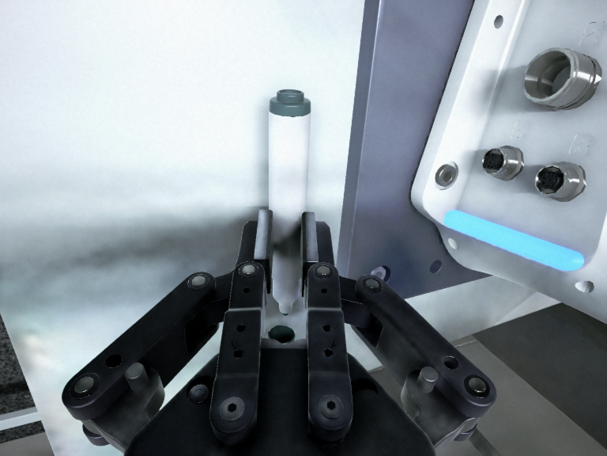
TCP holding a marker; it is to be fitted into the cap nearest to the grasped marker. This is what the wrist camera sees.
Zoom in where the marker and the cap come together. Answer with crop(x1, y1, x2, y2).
crop(240, 250, 350, 360)
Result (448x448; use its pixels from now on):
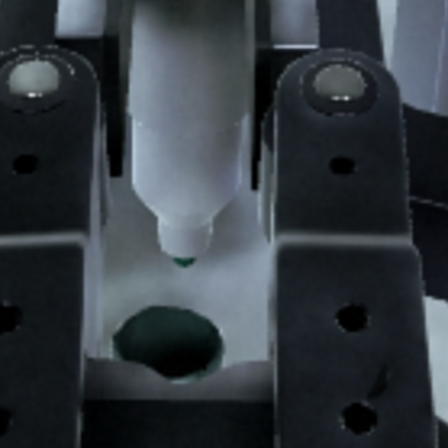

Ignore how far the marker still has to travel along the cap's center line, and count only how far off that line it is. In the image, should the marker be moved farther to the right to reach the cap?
No

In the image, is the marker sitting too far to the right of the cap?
Yes

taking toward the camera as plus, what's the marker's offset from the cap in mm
+2 mm

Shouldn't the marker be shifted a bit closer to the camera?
No

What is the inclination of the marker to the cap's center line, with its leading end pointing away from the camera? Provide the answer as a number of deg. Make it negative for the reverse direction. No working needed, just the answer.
6

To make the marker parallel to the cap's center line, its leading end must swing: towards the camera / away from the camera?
towards

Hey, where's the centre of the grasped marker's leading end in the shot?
(184, 262)

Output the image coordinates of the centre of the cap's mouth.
(168, 342)

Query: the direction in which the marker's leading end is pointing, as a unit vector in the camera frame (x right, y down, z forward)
[-0.04, 0.85, 0.52]

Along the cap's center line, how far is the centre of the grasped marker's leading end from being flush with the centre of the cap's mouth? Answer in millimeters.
17 mm

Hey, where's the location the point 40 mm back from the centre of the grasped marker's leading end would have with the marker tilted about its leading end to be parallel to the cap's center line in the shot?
(188, 20)

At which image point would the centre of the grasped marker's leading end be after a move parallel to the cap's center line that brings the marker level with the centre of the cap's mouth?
(182, 353)
